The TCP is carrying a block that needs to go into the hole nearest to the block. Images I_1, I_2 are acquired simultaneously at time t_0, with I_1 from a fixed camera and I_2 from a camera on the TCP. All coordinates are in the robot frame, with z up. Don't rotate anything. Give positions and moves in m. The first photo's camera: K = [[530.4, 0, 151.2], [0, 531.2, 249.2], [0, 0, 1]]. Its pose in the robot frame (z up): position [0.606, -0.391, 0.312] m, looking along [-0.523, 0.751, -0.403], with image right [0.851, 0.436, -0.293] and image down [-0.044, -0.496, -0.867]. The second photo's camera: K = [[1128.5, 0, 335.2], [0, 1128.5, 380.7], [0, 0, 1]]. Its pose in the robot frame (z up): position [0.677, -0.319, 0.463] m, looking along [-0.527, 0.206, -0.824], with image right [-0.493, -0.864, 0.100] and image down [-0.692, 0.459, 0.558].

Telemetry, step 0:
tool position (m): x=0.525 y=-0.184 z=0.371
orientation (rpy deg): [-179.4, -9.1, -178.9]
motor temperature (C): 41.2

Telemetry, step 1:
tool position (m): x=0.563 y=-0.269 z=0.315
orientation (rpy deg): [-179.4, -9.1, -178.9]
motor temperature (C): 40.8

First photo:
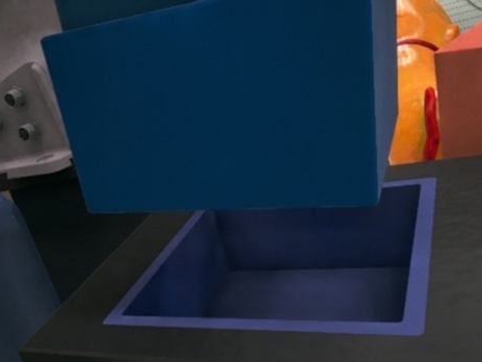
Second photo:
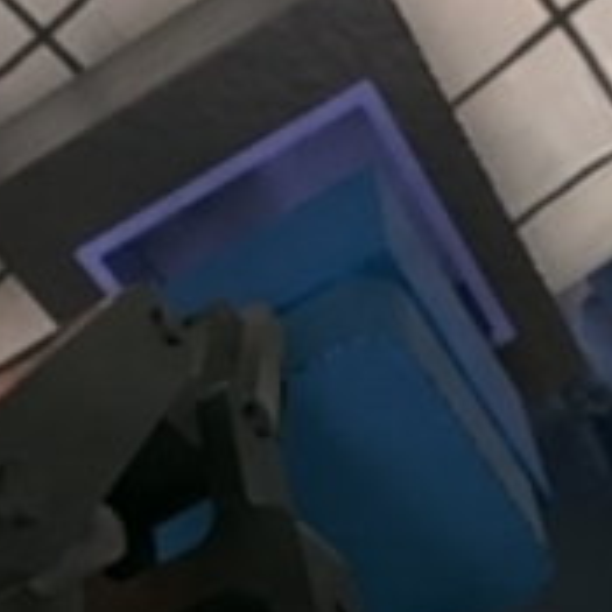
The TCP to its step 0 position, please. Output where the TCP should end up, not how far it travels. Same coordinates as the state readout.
x=0.525 y=-0.184 z=0.371
